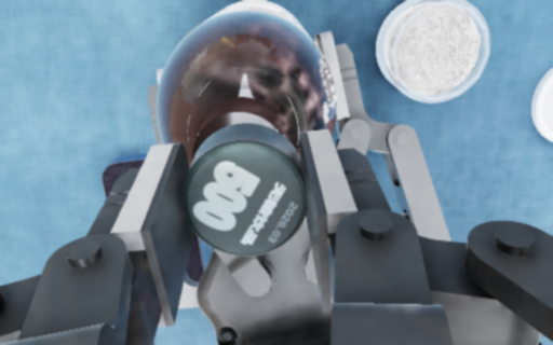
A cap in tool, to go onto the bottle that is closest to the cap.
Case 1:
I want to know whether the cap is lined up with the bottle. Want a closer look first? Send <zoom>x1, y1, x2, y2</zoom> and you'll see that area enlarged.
<zoom>130, 80, 320, 270</zoom>
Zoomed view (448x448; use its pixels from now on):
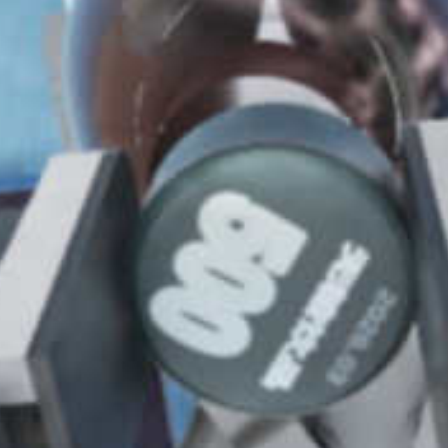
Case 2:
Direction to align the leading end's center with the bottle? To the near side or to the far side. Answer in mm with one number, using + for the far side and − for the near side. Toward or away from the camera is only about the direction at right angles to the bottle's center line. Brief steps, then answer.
Leading end at [278, 230], bottle at [259, 184]
Gap along the axis ≈ 4.3 mm
Pushed straight on, it lands at [279, 215]
Its miss has a component of 28.0 px to the far side
Scale that way ≈ 8.63 px/mm
Offset = 28.0 / 8.63 = 3.2 mm
=> -3.2
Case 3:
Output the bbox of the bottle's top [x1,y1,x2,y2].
[148, 75, 371, 285]
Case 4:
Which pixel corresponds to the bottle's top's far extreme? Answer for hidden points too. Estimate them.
[246, 286]
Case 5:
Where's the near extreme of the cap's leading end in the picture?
[295, 102]
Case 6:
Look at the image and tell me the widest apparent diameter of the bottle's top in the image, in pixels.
223 px
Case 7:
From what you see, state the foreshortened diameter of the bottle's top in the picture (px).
209 px
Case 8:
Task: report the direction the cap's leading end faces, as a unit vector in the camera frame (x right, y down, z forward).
[-0.02, -0.35, 0.94]
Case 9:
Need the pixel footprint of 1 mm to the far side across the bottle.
8.7
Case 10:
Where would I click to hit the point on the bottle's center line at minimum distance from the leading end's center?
[257, 198]
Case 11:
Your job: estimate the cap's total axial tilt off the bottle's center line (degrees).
0 degrees
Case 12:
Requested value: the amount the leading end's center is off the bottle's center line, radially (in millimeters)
4.1 mm
